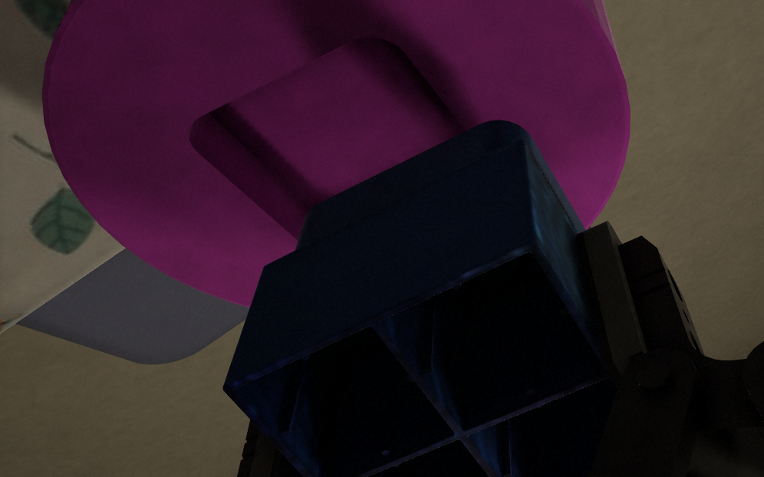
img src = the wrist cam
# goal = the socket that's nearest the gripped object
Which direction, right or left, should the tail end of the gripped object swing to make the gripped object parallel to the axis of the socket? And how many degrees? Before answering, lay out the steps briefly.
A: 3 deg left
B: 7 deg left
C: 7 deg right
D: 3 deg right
Leading end at (462,257)
50 mm back along its center line: (460,416)
If it were straight, that would be at (473,458)
The difference has a component of 16.0 px left
At about 5.26 px/mm, that's 16.0 / 5.26 = 3.0 mm
Its tail end leans asin(3.0 / 50) = 3° that way, so its leading end points right
=> D
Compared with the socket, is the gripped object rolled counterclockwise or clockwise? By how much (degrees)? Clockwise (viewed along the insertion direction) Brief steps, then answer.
Across its leading end, its midline runs from (357,304) to (572,207)
Matched to the socket, that would run from (358,305) to (572,206)
So it's rolled about 1° clockwise
=> 1 deg clockwise
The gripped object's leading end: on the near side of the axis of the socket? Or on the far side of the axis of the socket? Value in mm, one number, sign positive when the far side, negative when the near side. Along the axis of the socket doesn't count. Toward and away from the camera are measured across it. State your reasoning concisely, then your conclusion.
Leading end at (462,257), socket at (348,159)
Gap along the axis ≈ 29.1 mm
Pushed straight in, it lands at (456,169)
Its miss has a component of 9.8 px to the far side
Scale that way ≈ 2.77 px/mm
Offset = 9.8 / 2.77 = 3.5 mm
=> 3.5
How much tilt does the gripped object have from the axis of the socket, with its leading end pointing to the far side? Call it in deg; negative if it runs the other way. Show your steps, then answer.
If it were straight, the gripped object would be seen about 51° from end-on
It's seen about 36° from end-on
Its tail end leans 51 - 36 = 15° to the near side, so its leading end points to the far side
=> 15
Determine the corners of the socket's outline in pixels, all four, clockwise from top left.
(172,130), (383,25), (508,185), (322,262)
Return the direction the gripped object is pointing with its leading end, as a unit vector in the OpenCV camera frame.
[-0.02, -0.50, 0.87]
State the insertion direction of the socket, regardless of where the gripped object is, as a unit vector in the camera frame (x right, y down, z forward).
[-0.07, -0.71, 0.70]
